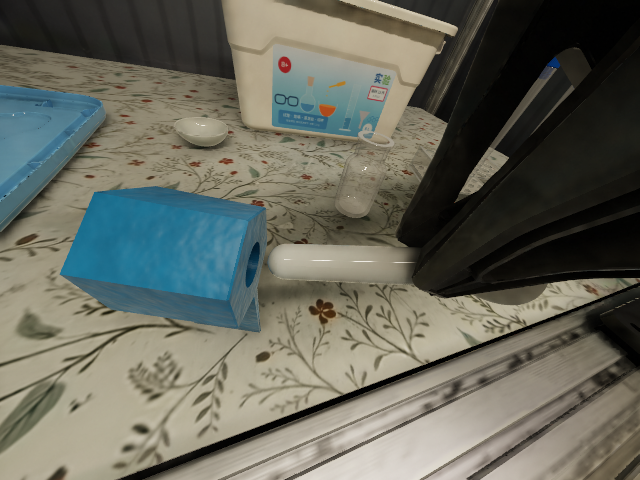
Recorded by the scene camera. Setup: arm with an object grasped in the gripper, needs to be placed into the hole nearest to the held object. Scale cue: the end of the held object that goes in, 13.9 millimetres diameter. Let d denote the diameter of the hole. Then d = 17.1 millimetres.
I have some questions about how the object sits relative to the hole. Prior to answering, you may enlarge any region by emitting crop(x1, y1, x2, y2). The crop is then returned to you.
crop(230, 170, 420, 360)
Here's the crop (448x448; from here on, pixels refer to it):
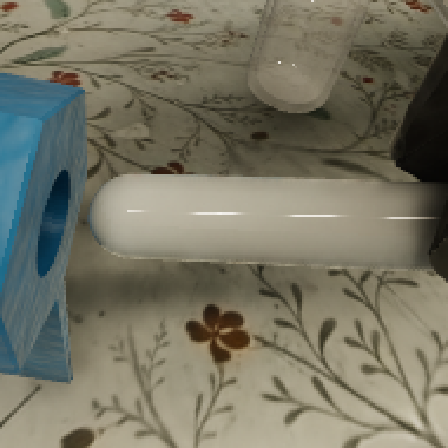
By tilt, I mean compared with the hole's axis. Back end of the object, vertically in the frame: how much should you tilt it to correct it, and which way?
8°, down
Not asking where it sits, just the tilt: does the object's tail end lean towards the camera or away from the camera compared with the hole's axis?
Towards
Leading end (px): [89, 213]
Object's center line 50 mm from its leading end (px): [401, 226]
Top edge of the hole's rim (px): [66, 169]
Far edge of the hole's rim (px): [65, 223]
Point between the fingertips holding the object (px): [438, 210]
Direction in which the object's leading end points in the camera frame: [-1.00, -0.04, -0.03]
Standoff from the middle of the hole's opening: 5.1 mm
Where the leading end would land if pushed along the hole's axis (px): [57, 208]
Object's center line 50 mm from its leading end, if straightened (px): [390, 266]
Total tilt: 8°
